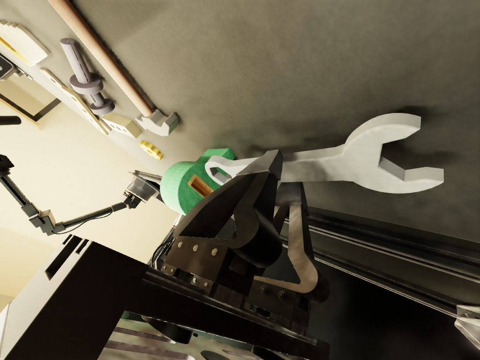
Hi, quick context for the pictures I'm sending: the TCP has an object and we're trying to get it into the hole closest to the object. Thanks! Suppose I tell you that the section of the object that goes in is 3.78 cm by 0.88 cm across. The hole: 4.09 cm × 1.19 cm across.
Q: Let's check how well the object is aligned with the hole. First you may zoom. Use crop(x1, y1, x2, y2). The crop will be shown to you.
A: crop(180, 40, 380, 240)
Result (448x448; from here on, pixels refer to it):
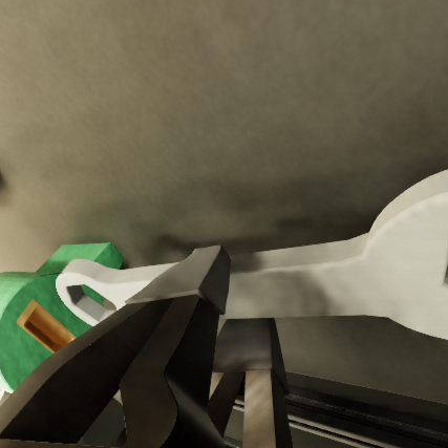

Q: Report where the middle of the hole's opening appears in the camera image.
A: (57, 339)

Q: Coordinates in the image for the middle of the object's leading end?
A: (72, 300)

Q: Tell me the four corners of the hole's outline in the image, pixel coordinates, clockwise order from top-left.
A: (37, 305), (88, 352), (76, 370), (22, 325)

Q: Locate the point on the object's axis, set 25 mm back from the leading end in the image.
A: (107, 298)

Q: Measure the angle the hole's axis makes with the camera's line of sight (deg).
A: 33

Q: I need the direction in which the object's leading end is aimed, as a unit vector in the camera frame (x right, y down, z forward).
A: [-0.69, 0.02, 0.73]

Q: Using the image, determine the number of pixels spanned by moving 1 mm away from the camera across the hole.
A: 1.7

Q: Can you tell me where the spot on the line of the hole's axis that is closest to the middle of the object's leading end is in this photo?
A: (83, 345)

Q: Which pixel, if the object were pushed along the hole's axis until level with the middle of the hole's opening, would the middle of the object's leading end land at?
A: (46, 297)

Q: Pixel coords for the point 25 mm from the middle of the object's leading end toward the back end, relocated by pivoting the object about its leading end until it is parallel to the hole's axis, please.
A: (106, 304)

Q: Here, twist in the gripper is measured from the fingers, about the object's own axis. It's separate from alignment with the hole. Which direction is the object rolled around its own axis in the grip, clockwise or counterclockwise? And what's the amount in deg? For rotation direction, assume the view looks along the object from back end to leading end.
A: 5° clockwise

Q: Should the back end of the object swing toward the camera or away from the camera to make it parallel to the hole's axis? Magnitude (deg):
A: 0°

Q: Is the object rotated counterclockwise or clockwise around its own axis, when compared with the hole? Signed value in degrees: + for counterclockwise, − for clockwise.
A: -5

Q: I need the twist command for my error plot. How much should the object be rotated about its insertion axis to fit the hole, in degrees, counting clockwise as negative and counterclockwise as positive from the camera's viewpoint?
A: 5°

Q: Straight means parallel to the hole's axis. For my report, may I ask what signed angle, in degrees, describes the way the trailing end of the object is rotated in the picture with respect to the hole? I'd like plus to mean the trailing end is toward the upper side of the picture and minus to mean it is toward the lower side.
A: +7°

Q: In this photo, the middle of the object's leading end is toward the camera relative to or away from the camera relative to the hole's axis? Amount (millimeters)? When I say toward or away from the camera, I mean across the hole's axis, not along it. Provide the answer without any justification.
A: 10.8 mm toward

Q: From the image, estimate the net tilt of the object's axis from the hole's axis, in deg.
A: 7
